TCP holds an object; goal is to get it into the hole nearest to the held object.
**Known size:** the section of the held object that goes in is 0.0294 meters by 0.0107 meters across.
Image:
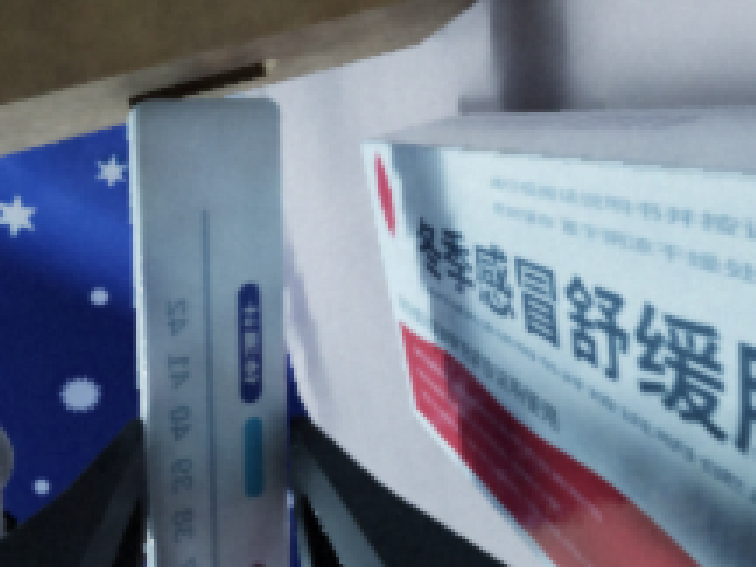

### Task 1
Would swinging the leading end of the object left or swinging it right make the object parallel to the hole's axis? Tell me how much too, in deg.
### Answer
Left, 14 deg
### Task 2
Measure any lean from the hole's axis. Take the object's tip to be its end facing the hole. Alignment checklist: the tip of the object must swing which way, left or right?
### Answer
left
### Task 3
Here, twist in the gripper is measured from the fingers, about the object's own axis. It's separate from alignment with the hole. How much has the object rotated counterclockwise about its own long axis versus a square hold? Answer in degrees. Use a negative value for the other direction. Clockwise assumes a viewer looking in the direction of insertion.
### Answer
-19
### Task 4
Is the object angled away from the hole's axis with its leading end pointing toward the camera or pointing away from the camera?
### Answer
Toward
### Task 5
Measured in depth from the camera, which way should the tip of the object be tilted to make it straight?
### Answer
Away from the camera
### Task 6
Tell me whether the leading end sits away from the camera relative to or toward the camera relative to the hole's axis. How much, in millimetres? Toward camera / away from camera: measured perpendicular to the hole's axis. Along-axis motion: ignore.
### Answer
Can't tell exactly from this view: somewhere between 8.0 mm toward and 4.0 mm away. I'd look again from closer, or from another side.
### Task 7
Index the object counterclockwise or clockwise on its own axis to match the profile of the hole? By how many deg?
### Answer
Counterclockwise, 11 deg
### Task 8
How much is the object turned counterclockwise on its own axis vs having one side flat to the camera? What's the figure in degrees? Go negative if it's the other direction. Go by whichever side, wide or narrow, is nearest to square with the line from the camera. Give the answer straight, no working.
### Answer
-19
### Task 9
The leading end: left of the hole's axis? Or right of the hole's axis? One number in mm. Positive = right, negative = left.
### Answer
-0.2
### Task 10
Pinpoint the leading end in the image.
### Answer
(204, 99)
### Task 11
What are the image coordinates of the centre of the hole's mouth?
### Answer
(202, 85)
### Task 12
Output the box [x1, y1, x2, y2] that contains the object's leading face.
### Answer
[134, 93, 277, 104]
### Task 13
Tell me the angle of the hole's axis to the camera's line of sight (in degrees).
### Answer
76 deg
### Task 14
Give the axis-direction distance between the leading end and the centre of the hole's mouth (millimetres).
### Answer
3.5 mm
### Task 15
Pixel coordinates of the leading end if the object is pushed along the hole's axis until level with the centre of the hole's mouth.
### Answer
(199, 81)
